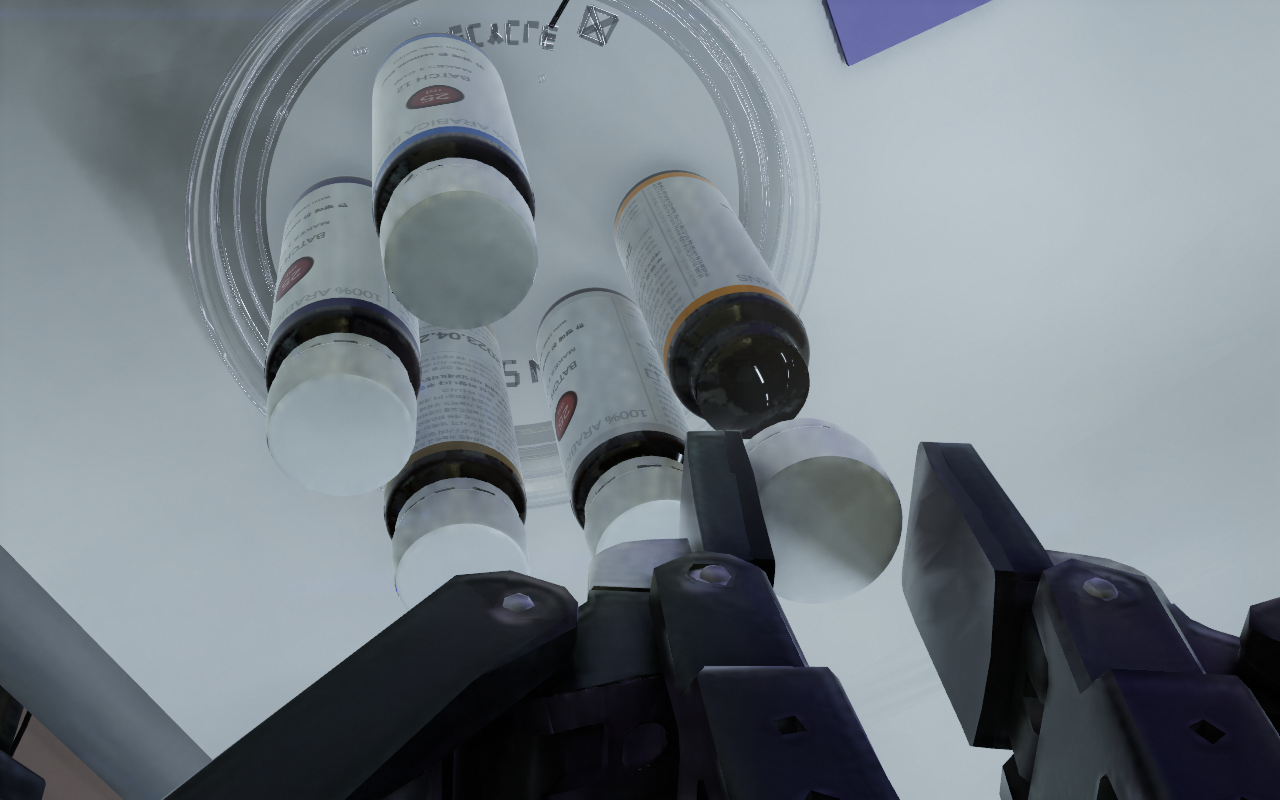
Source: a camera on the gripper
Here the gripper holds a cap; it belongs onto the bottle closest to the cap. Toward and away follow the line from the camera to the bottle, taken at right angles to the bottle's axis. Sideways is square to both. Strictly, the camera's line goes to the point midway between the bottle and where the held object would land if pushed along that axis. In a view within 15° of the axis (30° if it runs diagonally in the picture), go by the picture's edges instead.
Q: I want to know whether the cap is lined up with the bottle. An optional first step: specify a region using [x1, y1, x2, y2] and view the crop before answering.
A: [560, 170, 1010, 620]
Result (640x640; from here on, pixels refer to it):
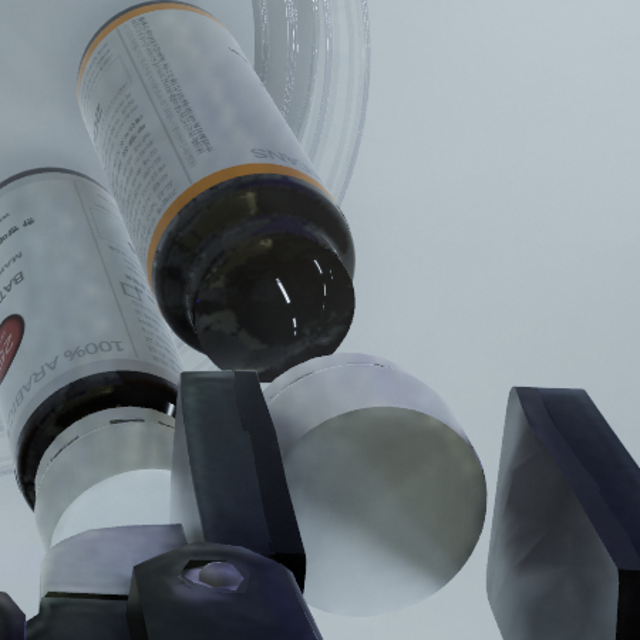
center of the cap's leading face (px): (339, 452)
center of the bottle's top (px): (276, 313)
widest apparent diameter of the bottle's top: 165 px
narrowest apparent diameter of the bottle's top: 135 px
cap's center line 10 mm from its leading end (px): (364, 497)
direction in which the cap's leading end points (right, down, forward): [-0.11, -0.35, 0.93]
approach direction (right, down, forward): [-0.17, -0.50, 0.85]
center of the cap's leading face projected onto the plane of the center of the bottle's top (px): (258, 289)
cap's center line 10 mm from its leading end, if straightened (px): (369, 513)
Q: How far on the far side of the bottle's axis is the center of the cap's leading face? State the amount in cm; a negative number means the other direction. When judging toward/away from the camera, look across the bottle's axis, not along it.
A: -0.4
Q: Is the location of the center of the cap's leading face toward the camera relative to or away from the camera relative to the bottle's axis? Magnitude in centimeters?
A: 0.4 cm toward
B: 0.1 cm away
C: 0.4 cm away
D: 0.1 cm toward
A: A
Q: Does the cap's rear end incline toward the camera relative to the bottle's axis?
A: yes
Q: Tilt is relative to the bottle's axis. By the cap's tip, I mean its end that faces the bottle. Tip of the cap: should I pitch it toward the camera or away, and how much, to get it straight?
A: Toward, 10°
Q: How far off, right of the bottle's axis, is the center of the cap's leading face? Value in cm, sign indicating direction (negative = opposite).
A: -0.1
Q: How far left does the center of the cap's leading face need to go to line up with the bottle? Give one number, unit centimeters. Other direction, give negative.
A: -0.1
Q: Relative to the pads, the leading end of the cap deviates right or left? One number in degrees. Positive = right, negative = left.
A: -5
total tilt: 10°
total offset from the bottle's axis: 0.4 cm
